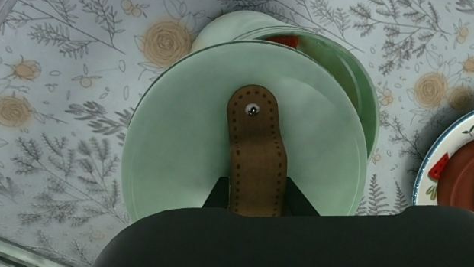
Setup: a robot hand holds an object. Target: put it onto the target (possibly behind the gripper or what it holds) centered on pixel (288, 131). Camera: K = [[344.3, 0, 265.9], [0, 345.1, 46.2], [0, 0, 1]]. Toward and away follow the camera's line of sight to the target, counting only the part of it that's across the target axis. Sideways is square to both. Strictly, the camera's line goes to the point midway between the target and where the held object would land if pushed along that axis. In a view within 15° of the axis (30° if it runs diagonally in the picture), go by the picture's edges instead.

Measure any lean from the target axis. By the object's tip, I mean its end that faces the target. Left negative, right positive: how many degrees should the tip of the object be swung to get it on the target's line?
-4°

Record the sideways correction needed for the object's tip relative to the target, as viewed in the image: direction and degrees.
Left, 4°

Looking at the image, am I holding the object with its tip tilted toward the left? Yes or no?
No

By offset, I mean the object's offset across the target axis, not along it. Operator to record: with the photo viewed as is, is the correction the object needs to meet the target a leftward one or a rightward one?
Rightward

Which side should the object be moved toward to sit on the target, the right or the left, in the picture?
right
